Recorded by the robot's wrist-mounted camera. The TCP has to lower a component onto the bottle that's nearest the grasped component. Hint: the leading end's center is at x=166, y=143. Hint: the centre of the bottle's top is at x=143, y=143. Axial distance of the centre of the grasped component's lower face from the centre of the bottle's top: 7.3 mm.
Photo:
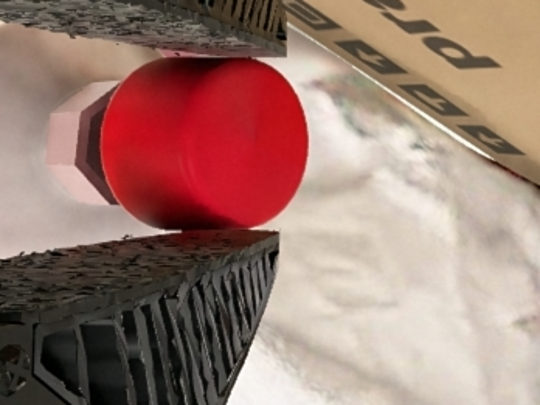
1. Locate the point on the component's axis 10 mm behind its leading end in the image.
x=222, y=143
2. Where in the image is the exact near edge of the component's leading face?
x=94, y=141
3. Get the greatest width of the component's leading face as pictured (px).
173
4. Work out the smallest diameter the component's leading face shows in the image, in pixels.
137
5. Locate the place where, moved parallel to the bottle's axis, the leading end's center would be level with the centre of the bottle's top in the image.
x=145, y=143
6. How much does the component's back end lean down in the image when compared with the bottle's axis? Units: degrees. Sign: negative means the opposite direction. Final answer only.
-1
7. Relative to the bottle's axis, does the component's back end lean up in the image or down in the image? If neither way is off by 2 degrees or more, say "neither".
neither
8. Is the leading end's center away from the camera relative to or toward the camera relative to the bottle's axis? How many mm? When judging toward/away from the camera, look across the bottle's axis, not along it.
0.3 mm away
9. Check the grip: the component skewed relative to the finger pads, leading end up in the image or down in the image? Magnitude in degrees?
2 degrees down
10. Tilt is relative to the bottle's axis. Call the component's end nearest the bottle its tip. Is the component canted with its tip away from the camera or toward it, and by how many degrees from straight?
Tip toward the camera, 22°
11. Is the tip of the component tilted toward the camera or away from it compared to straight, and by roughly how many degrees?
Toward the camera, 22°
